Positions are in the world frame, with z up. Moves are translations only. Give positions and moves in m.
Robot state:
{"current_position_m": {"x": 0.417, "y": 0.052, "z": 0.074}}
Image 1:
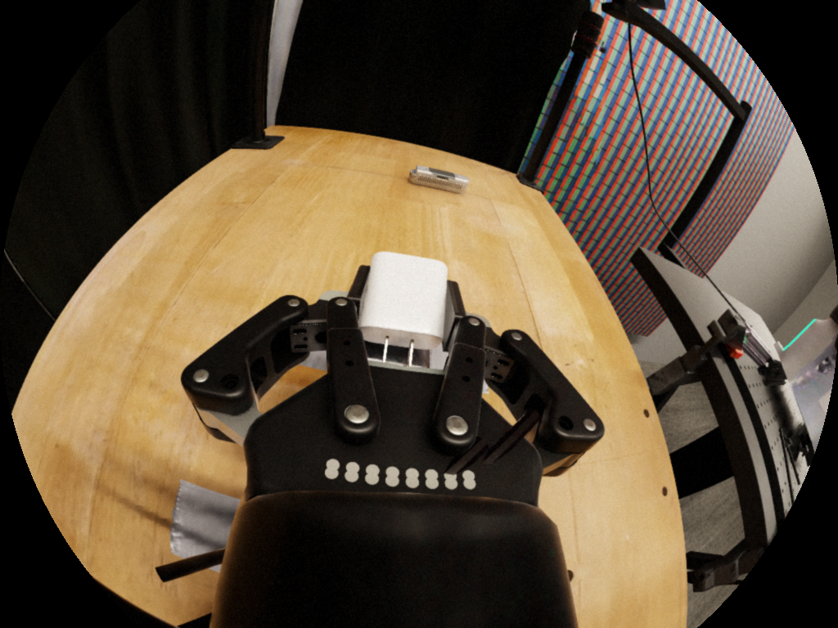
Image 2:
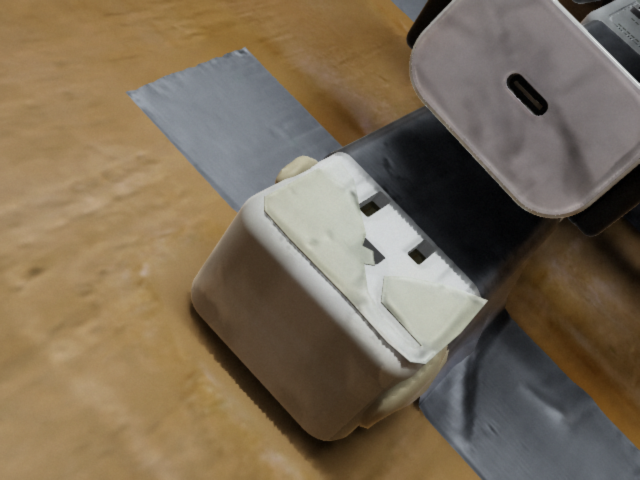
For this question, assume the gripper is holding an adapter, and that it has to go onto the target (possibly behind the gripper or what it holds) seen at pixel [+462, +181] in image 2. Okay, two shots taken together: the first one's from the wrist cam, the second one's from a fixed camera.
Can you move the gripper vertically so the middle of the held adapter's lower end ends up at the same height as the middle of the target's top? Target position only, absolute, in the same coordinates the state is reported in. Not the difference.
{"x": 0.417, "y": 0.052, "z": 0.063}
